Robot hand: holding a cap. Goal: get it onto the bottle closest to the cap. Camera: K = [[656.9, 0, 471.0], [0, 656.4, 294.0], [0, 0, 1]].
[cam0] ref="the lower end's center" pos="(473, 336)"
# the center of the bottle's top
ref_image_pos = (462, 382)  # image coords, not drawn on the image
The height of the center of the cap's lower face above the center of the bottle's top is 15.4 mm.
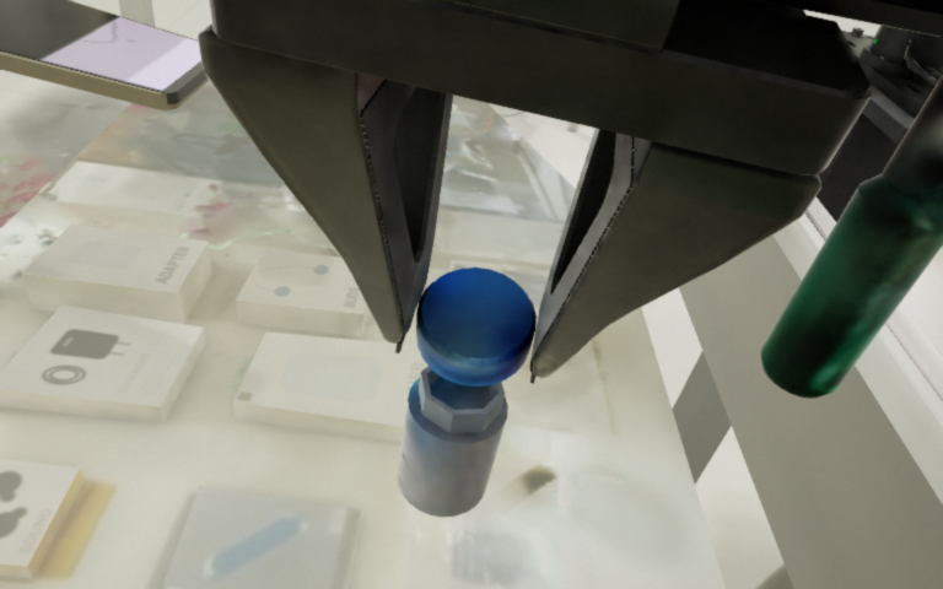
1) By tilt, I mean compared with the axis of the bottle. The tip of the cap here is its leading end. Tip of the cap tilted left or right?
Right

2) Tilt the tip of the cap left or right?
Left

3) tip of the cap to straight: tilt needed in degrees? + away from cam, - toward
-15°

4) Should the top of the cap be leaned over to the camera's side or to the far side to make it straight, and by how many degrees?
To the far side, 15 degrees.

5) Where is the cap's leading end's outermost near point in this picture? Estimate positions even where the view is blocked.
(463, 385)

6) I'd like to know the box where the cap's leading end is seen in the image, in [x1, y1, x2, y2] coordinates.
[416, 290, 530, 386]

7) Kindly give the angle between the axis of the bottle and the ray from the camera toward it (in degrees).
44°

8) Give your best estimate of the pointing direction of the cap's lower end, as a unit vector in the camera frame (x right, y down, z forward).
[-0.08, 0.60, 0.80]

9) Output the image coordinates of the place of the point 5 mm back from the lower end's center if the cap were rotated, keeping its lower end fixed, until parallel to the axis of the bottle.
(477, 319)

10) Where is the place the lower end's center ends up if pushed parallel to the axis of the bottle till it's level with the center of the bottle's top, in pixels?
(463, 382)
